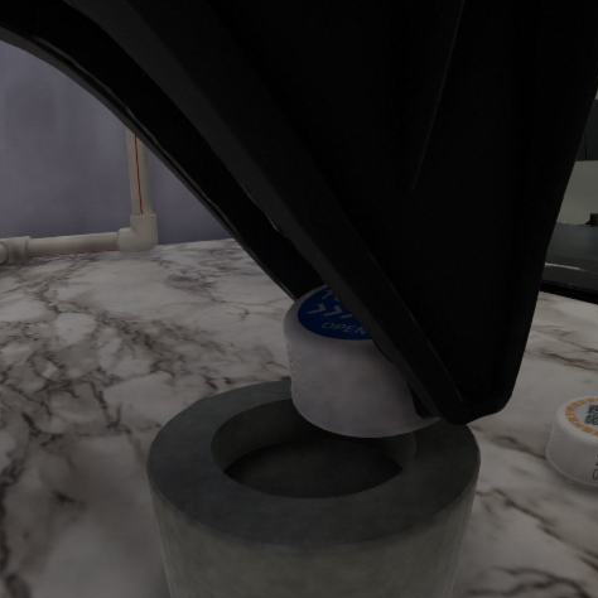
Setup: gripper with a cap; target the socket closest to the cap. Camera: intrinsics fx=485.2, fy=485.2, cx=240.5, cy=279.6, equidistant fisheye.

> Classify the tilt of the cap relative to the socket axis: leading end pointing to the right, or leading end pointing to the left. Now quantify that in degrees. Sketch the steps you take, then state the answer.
Leading end at [380, 381]
10 mm back along its center line: [375, 330]
If it were straight, that would be at [381, 326]
The difference has a component of 6.8 px to the left
At about 5.95 px/mm, that's 6.8 / 5.95 = 1.1 mm
Its back end leans asin(1.1 / 10) = 6° that way, so its leading end points to the right
Answer: 6° right
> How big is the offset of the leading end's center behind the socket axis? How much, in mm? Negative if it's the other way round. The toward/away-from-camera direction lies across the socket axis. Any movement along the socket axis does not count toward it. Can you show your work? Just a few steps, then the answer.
Leading end at [380, 381], socket at [313, 438]
Gap along the axis ≈ 5.1 mm
Pushed straight in, it lands at [379, 407]
Its miss has a component of 31.2 px away from the viewer
Scale that way ≈ 2.72 px/mm
Offset = 31.2 / 2.72 = 11.5 mm
Answer: 11.5
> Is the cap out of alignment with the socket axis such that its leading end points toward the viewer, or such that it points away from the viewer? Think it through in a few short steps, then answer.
Leading end at [380, 381]
10 mm back along its center line: [375, 330]
If it were straight, that would be at [381, 326]
The difference has a component of 3.1 px toward the viewer
At about 1.73 px/mm, that's 3.1 / 1.73 = 1.8 mm
Its back end leans asin(1.8 / 10) = 10° that way, so its leading end points away from the viewer
Answer: away
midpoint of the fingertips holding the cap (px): [355, 367]
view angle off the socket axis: 61°
